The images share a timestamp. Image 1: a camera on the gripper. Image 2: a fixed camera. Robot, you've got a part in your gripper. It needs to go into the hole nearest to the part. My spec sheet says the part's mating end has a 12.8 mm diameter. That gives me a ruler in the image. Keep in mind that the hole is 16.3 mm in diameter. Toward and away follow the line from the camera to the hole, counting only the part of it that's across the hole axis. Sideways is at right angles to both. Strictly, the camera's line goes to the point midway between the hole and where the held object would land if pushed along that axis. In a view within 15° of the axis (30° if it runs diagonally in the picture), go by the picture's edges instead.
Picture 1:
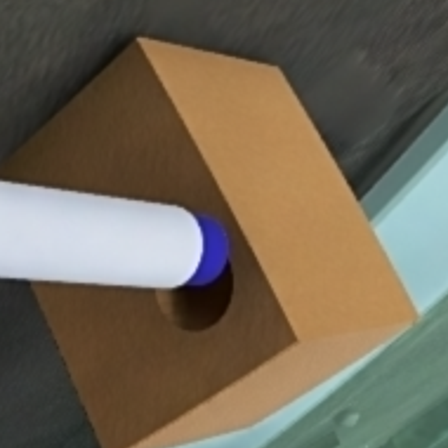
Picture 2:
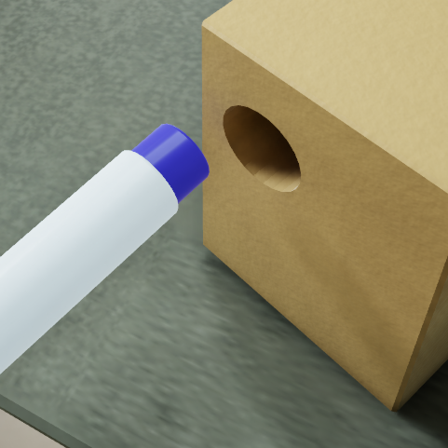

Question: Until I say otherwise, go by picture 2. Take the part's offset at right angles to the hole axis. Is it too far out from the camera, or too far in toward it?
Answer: Too far out from the camera, 5.2 mm.
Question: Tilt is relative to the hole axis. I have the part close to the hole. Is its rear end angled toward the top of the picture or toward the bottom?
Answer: Bottom
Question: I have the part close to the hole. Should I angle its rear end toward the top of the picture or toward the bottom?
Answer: Top
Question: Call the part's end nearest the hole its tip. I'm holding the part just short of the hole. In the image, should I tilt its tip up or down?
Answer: Down
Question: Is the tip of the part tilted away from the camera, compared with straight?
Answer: No
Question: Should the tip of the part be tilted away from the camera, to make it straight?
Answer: Yes
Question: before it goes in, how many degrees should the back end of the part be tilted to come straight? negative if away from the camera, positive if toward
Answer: +5°
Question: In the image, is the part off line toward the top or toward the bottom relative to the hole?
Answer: Toward the top
